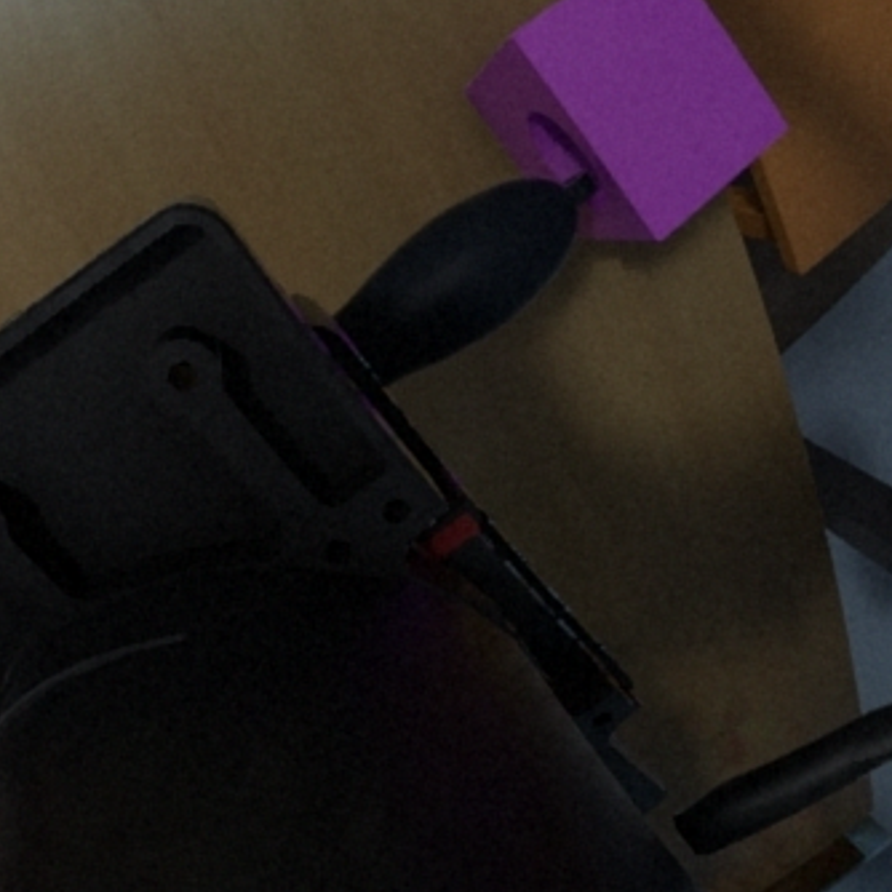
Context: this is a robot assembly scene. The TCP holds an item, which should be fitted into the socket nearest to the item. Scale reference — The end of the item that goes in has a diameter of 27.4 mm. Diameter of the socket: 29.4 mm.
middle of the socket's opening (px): (565, 160)
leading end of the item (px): (590, 178)
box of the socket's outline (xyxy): [527, 111, 605, 209]
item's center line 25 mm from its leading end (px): (505, 243)
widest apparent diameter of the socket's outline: 121 px
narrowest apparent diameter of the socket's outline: 35 px
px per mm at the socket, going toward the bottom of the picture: 4.1
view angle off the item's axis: 69.8°
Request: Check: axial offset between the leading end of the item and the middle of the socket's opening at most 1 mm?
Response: yes
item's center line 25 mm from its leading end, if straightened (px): (505, 244)
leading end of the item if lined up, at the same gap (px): (563, 162)
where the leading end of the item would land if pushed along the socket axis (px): (593, 176)
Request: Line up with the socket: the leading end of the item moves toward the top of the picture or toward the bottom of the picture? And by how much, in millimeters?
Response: 7 mm up
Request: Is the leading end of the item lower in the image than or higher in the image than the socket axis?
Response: lower
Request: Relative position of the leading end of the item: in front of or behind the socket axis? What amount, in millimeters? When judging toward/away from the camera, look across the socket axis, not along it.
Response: 10 mm in front
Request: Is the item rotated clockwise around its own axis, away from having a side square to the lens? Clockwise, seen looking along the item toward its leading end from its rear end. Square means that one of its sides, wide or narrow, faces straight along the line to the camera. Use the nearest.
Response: yes
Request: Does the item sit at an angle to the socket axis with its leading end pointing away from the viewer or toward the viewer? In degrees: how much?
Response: 2.5° away
